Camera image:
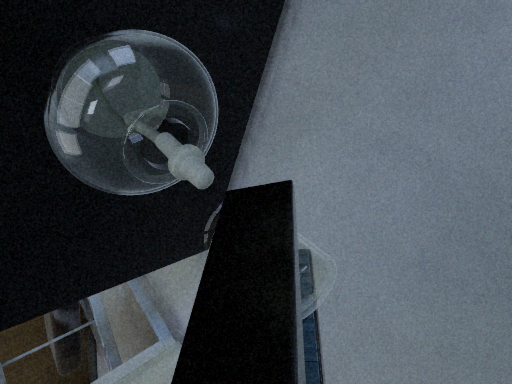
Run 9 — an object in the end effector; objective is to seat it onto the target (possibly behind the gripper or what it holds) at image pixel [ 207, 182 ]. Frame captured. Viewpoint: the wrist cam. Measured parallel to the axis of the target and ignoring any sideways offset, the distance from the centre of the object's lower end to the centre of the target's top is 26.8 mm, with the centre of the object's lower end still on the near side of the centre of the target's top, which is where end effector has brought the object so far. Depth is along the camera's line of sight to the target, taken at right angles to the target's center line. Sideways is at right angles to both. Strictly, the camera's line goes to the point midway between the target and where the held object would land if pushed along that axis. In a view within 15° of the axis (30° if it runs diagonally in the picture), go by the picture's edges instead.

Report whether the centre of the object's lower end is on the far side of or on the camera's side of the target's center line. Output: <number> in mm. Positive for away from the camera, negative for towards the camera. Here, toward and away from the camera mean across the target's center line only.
3.0
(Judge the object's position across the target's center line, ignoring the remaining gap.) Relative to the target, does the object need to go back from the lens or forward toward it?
Forward toward the lens, 3.0 mm.
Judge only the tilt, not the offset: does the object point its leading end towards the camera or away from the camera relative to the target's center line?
Away
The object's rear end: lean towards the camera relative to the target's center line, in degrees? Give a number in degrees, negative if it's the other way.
15
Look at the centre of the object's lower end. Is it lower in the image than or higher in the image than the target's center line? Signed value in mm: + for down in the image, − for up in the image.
3.5
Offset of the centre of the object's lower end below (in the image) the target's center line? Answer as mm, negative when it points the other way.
3.5
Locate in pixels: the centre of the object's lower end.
(241, 227)
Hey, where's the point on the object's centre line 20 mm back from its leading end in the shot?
(271, 254)
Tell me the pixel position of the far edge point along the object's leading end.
(260, 245)
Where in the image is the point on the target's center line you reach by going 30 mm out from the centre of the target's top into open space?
(249, 223)
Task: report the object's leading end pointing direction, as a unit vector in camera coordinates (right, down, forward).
[-0.57, -0.40, 0.71]
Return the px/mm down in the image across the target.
2.2
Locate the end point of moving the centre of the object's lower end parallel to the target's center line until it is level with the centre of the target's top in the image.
(204, 190)
